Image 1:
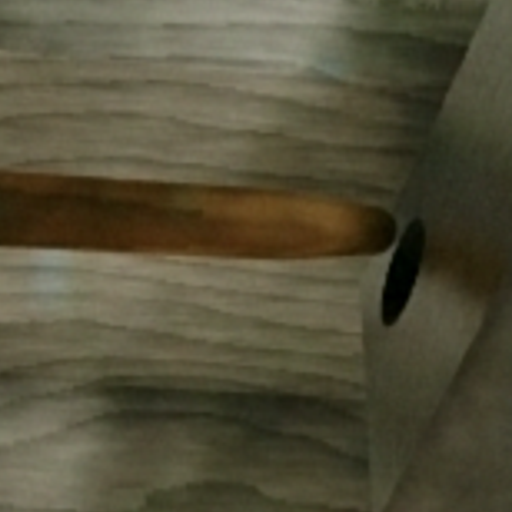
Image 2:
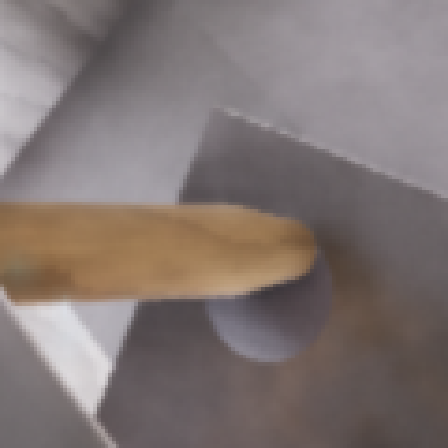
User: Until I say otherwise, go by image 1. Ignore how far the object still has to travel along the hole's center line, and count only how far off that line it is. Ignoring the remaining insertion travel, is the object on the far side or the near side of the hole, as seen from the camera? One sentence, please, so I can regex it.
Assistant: It is on the far side.
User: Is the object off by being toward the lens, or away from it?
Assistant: Away from the lens, 2 mm.
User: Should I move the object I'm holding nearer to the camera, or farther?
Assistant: I should move it nearer.
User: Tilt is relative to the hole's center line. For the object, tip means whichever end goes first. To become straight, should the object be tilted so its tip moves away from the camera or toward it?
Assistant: It should be tilted so its tip moves toward the camera.
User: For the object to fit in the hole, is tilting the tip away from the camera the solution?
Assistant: No
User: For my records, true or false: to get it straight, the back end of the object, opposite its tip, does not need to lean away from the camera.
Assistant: False
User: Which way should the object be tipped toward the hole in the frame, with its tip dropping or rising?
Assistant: dropping
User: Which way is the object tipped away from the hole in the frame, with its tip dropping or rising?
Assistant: rising
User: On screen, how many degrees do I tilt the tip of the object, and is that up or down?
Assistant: 13°, down
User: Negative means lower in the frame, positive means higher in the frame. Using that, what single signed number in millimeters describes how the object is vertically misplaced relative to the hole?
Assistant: +3 mm
